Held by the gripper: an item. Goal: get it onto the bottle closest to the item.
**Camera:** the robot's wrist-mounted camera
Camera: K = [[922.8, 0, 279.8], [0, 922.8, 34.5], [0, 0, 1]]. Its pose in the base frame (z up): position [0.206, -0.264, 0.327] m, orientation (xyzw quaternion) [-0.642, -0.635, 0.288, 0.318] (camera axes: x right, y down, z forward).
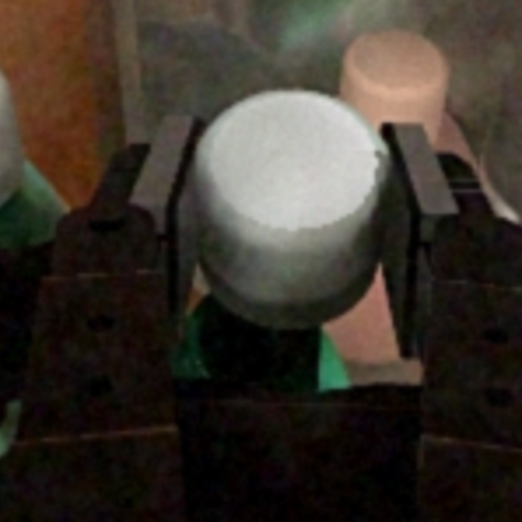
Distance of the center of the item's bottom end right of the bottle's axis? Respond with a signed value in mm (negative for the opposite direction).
5

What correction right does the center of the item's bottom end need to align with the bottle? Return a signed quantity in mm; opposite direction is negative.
-5

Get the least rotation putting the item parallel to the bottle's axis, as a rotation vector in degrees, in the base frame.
[-1, -6, 0]

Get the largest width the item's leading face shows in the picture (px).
184 px

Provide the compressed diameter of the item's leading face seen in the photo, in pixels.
160 px

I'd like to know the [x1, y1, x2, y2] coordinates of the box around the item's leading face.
[197, 169, 380, 329]

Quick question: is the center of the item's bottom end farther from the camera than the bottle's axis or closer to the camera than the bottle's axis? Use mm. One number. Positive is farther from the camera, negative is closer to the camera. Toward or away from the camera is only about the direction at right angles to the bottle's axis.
12

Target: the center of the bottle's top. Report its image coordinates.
(254, 332)

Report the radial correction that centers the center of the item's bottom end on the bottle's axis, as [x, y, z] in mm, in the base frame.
[12.0, -5.7, 0.0]

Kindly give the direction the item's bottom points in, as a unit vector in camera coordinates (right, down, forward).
[-0.03, 0.70, 0.71]

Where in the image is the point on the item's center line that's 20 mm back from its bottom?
(293, 173)

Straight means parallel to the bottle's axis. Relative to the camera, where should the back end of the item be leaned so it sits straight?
Away from the camera

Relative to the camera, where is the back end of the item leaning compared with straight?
Toward the camera

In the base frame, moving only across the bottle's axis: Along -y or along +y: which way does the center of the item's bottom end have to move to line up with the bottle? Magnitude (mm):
-y, 6 mm

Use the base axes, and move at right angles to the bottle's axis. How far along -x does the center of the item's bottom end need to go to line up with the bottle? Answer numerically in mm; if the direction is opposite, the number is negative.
-12

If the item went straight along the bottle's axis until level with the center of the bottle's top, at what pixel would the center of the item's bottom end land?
(287, 271)

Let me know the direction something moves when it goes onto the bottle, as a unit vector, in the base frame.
[0.00, 0.00, -1.00]

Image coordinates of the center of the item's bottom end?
(288, 243)
